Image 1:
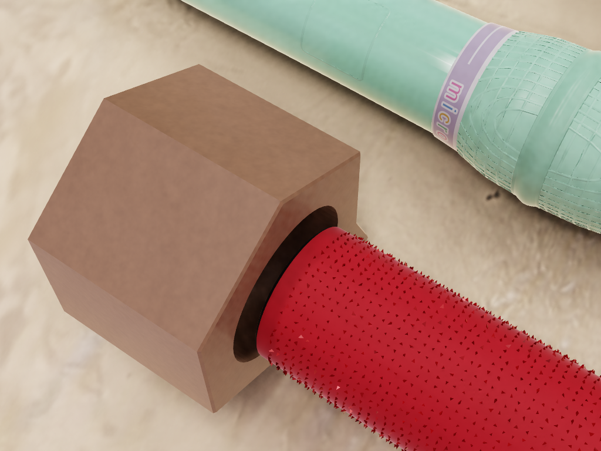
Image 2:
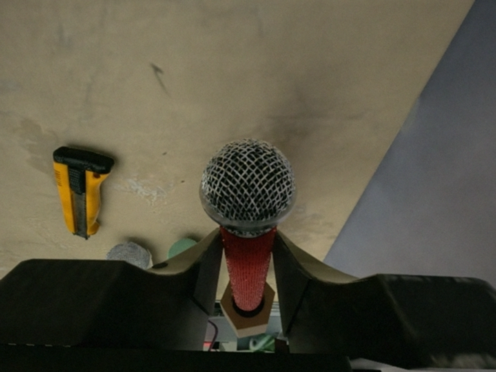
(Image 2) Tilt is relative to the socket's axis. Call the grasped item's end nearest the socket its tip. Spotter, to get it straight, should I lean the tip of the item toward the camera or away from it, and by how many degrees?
Toward the camera, 3°
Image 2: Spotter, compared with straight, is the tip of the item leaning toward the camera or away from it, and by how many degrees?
Away from the camera, 3°
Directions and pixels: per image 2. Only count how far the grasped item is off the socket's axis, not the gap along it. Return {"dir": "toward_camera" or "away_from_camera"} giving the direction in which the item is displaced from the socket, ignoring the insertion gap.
{"dir": "away_from_camera"}
